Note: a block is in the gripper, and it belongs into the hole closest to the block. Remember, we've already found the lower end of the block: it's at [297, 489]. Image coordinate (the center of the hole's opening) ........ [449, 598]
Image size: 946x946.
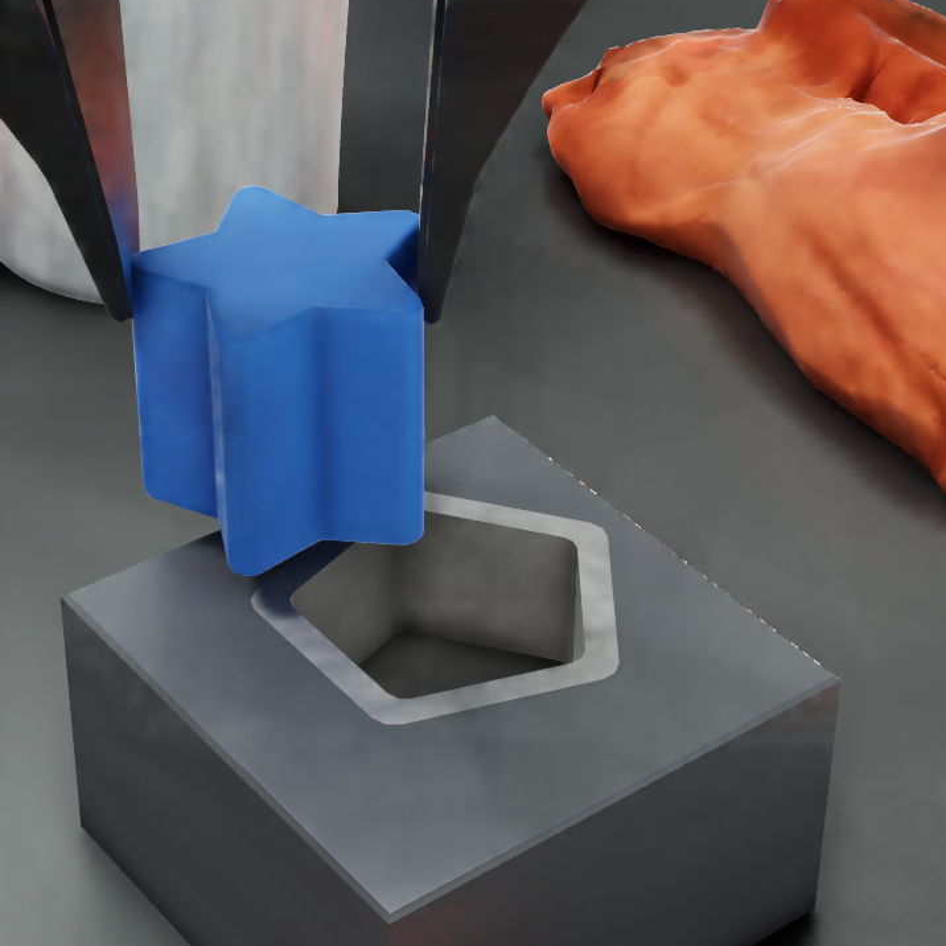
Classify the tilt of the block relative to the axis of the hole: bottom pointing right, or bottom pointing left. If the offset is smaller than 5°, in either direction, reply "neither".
neither
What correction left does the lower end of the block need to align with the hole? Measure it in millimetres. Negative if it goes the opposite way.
-21.9
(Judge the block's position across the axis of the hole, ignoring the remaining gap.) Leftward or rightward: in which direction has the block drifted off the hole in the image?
Leftward
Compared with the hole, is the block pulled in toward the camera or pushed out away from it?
Pushed out
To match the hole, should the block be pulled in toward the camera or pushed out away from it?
Pulled in
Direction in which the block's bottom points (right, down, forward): [-0.05, 0.84, 0.54]
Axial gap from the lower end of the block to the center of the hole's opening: 5.9 mm
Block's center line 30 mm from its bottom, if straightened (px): [292, 319]
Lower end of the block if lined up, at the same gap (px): [449, 566]
